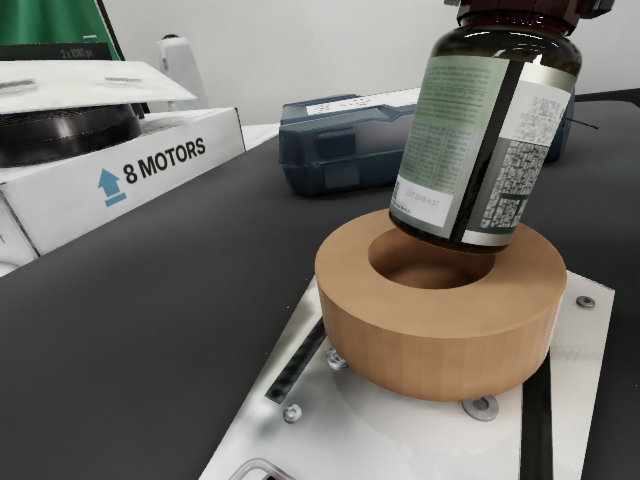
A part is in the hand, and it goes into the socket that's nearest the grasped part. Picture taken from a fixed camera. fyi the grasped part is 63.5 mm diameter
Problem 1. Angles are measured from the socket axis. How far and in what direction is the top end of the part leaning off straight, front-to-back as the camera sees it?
13° away from the camera
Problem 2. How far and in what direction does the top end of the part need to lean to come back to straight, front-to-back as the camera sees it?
13° toward the camera
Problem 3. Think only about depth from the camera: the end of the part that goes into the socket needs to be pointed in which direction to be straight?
Away from the camera
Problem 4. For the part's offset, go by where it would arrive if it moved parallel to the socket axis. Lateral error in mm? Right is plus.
7.7 mm
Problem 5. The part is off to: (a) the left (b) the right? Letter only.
b
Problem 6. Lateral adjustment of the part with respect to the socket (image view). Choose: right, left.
Left
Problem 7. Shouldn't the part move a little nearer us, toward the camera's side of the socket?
Yes
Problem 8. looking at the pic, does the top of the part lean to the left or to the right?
right
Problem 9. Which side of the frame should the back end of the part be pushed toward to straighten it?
Left
